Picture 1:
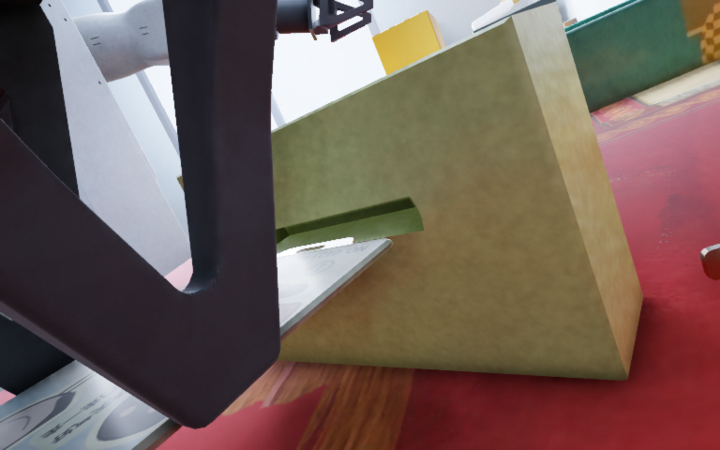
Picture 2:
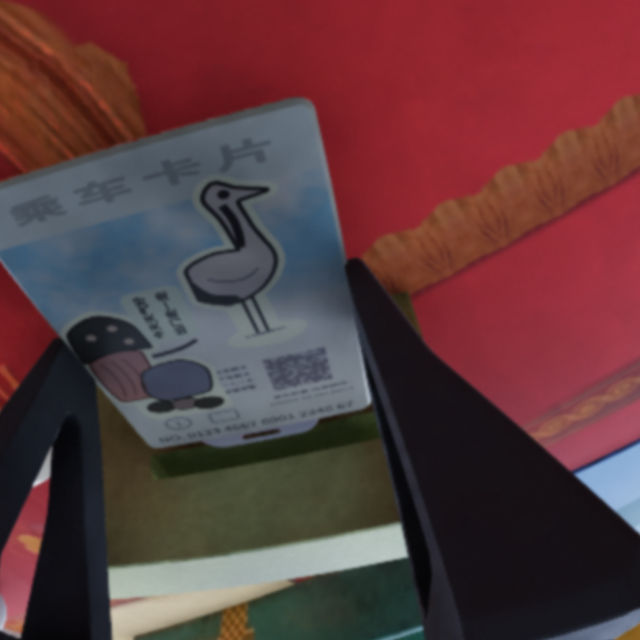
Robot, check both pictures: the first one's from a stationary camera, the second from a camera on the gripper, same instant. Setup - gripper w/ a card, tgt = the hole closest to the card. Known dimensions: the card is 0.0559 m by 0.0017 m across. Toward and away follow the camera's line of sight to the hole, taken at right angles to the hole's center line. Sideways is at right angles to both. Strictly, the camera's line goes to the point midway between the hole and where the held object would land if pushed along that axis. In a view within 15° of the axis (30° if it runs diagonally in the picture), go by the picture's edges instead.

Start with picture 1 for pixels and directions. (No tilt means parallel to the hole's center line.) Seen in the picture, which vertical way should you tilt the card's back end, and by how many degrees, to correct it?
Down, 2°

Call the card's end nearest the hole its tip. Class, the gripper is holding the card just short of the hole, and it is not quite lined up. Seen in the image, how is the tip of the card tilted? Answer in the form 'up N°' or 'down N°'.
down 2°

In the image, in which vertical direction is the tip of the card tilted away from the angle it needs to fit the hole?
Down

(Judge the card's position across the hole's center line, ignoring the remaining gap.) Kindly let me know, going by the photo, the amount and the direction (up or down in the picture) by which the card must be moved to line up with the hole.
Up, 2.4 mm
